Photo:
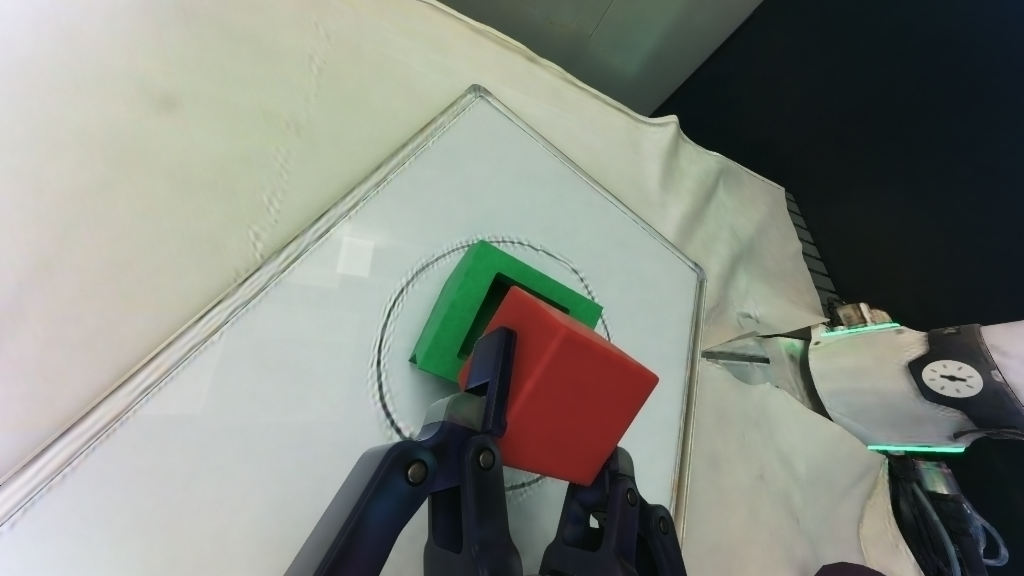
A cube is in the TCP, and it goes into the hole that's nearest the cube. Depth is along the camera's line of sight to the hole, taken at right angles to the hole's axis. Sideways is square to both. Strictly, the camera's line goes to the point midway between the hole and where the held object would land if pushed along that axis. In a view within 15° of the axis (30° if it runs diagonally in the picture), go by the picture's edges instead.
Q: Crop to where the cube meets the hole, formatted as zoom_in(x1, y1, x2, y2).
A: zoom_in(410, 210, 630, 430)
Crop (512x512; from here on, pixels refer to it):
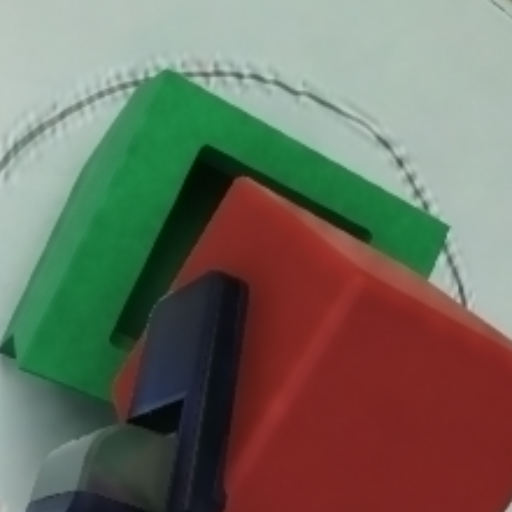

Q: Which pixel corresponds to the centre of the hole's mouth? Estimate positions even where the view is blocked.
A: (248, 284)

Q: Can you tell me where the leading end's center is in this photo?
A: (269, 326)

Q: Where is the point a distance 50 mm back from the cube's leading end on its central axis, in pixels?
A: (393, 482)

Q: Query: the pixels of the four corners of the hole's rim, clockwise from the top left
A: (203, 141), (374, 232), (292, 421), (106, 343)

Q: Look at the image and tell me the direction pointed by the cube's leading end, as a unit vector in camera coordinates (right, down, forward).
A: [-0.32, -0.27, 0.91]

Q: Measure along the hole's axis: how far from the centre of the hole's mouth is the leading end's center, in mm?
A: 25.4 mm

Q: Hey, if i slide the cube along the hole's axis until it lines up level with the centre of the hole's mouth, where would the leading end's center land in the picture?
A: (231, 306)

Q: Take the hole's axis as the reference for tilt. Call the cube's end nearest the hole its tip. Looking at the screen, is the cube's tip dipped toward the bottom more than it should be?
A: No

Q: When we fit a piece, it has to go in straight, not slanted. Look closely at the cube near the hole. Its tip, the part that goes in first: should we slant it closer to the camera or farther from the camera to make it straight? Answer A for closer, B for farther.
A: B

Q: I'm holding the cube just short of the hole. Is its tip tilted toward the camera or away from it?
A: Toward the camera.

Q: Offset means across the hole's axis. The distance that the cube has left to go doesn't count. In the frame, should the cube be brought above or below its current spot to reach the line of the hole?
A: Above

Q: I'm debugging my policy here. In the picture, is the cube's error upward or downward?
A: Downward

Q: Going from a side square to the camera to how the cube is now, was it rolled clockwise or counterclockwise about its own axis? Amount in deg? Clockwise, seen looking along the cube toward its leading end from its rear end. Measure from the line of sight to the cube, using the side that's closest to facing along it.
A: counterclockwise, 22.7°

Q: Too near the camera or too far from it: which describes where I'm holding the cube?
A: Too near the camera.
